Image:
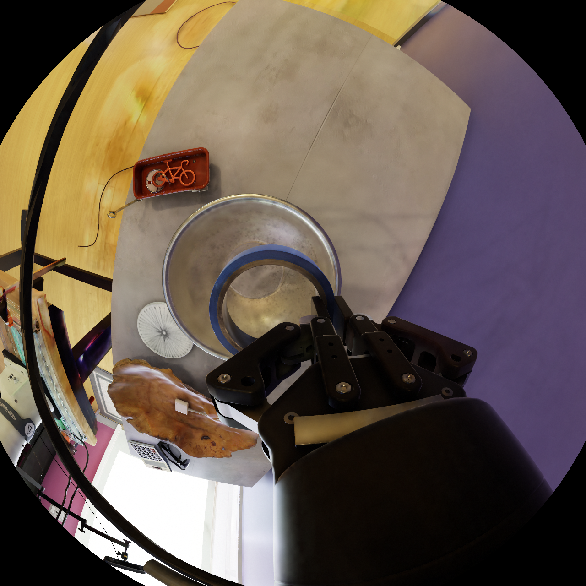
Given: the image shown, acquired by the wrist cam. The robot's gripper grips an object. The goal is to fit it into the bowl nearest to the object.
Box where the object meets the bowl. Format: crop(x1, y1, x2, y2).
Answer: crop(90, 110, 450, 470)
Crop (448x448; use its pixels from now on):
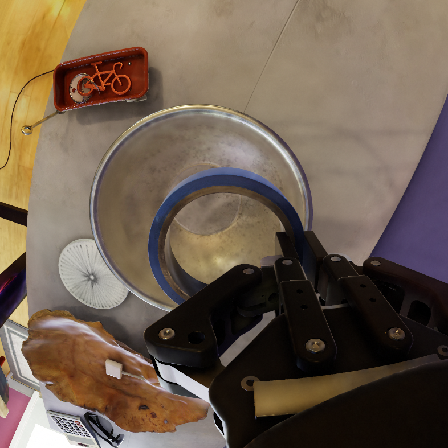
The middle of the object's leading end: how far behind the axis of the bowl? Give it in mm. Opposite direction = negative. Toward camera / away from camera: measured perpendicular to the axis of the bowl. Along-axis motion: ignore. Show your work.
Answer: Leading end at (225, 239), bowl at (197, 224)
Gap along the axis ≈ 51.9 mm
Pushed straight in, it lands at (224, 213)
Its miss has a component of 14.7 px toward the viewer
Scale that way ≈ 1.13 px/mm
Offset = 14.7 / 1.13 = 13.0 mm
Answer: -13.0
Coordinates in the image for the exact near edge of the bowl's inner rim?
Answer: (211, 110)
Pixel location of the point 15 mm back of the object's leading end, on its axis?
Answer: (225, 249)
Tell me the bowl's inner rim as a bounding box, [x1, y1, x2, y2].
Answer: [94, 111, 306, 312]
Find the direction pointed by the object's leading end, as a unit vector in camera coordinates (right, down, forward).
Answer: [-0.10, -0.37, 0.93]
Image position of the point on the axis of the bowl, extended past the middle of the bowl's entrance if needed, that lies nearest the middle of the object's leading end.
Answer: (191, 253)
